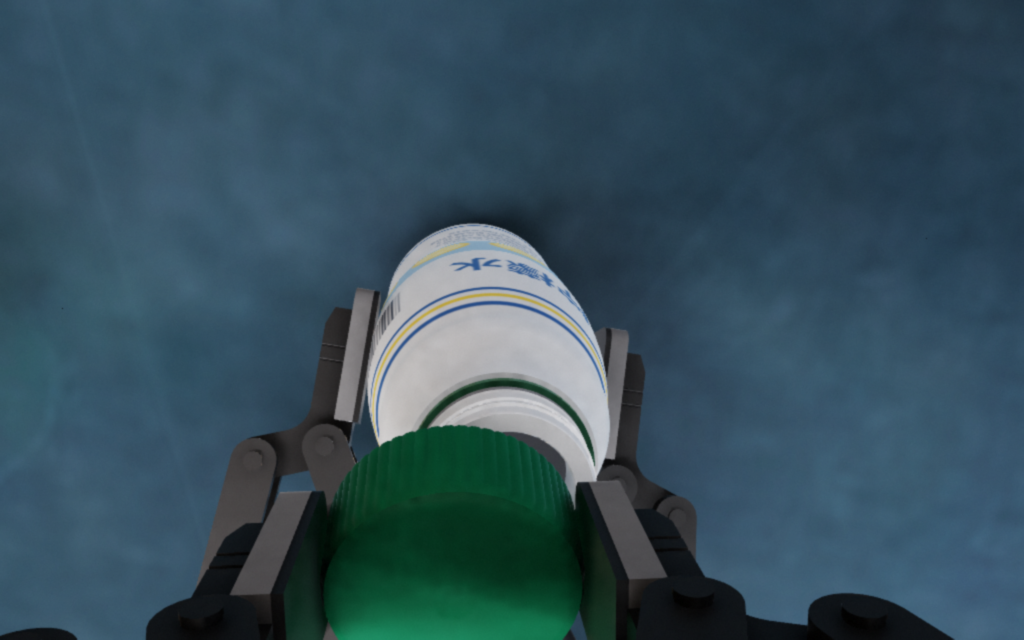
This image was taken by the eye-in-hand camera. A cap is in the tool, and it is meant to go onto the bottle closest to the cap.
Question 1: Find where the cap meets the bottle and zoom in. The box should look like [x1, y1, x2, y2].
[170, 110, 700, 640]
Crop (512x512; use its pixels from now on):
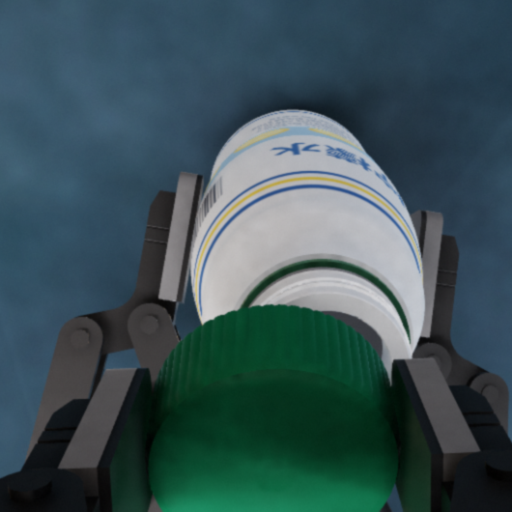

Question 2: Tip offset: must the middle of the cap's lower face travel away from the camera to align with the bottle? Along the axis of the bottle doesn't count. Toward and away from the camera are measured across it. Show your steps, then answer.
Leading end at (273, 403), bottle at (325, 374)
Gap along the axis ≈ 15.6 mm
Pushed straight on, it lands at (272, 369)
Its miss has a component of 11.9 px towards the camera
Scale that way ≈ 4.83 px/mm
Offset = 11.9 / 4.83 = 2.5 mm
Final answer: Yes

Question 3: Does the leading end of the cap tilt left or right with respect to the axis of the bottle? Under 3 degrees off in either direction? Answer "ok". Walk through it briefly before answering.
Leading end at (273, 403)
10 mm back along its center line: (274, 442)
If it were straight, that would be at (274, 429)
The difference has a component of 1.5 px left
At about 6.04 px/mm, that's 1.5 / 6.04 = 0.2 mm
Its tail end leans asin(0.2 / 10) = 1° that way, so its leading end points right
Final answer: ok

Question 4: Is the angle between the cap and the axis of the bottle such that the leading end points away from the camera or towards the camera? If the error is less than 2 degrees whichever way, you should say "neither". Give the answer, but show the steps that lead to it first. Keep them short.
Leading end at (273, 403)
10 mm back along its center line: (274, 442)
If it were straight, that would be at (274, 429)
The difference has a component of 14.2 px away from the camera
At about 5.56 px/mm, that's 14.2 / 5.56 = 2.6 mm
Its tail end leans asin(2.6 / 10) = 15° that way, so its leading end points towards the camera
Final answer: Towards

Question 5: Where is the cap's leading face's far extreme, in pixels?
(284, 491)

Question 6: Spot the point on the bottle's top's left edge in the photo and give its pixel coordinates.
(237, 385)

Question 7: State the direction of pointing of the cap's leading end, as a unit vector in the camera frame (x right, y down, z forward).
[-0.07, -0.45, 0.89]

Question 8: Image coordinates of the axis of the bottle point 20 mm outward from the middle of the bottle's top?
(333, 420)

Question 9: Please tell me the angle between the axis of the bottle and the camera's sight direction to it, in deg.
23 degrees
